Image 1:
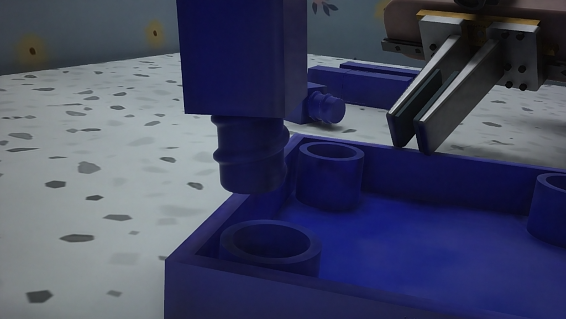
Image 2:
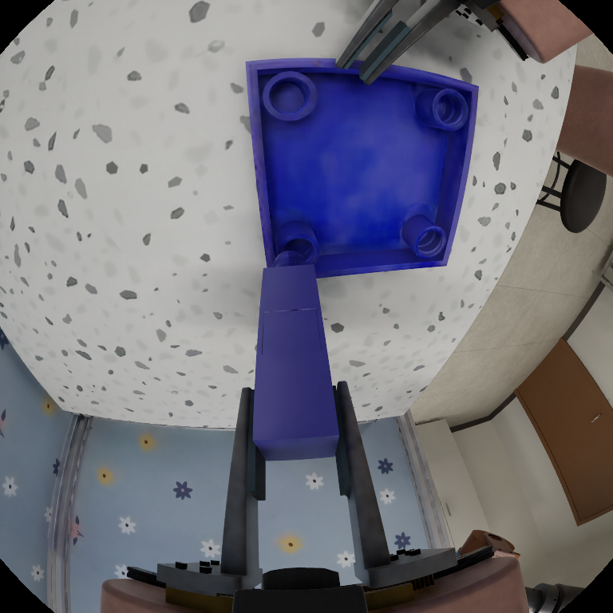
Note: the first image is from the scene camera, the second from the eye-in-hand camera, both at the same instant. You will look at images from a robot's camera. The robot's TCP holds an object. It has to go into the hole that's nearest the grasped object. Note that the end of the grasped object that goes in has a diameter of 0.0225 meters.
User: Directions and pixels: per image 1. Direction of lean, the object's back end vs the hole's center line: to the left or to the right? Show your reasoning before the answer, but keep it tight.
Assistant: Leading end at (252, 183)
50 mm back along its center line: (246, 21)
If it were straight, that would be at (262, 21)
The difference has a component of 15.8 px to the left
At about 3.43 px/mm, that's 15.8 / 3.43 = 4.6 mm
Its back end leans asin(4.6 / 50) = 5° that way, so its leading end points to the right
Final answer: Left
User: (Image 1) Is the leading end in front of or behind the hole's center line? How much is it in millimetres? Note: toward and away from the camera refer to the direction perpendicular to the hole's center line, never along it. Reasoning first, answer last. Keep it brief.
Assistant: Image 1: leading end at (252, 183), hole at (271, 240)
Image 2: leading end at (289, 262), hole at (298, 253)
Let g be the gap along the axis, d the offset away from image 1's camera, and s the offset to the right in image 1
s ≈ -7.1 mm
In image 1 it looks 17.4 mm out along the axis: 0.91 g + 0.42 d + 0.01 s = 17.4
In image 2 it looks 4.8 mm out along the axis: 0.5 g - 0.86 d - 0.08 s = 4.8
Solving: g = 16.9 mm, d = 4.9 mm
Final answer: Behind, 4.9 mm
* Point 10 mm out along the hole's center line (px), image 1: (273, 210)
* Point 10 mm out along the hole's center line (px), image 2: (300, 260)
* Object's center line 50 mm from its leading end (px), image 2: (291, 313)
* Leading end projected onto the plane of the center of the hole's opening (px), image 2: (287, 250)
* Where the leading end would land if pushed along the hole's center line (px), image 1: (249, 232)
